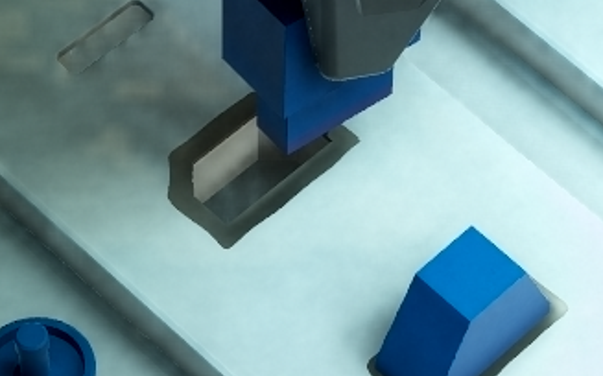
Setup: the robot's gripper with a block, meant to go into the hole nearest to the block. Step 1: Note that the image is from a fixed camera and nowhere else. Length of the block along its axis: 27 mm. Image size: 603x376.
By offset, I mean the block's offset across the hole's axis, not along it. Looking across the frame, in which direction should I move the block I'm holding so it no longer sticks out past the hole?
To the left.

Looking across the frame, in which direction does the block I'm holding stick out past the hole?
To the right.

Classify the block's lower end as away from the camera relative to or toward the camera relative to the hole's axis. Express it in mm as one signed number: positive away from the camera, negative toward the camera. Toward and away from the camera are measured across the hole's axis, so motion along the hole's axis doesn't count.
0.4

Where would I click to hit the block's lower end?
[320, 104]

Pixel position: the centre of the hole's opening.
[253, 158]

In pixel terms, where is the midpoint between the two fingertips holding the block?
[312, 43]

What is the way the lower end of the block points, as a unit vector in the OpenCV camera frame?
[-0.11, 0.63, 0.77]

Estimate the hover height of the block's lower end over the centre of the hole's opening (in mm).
11.9 mm

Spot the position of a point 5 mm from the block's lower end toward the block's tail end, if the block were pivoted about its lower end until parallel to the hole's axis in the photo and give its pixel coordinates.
[321, 81]

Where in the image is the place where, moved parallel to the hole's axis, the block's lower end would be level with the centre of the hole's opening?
[318, 157]
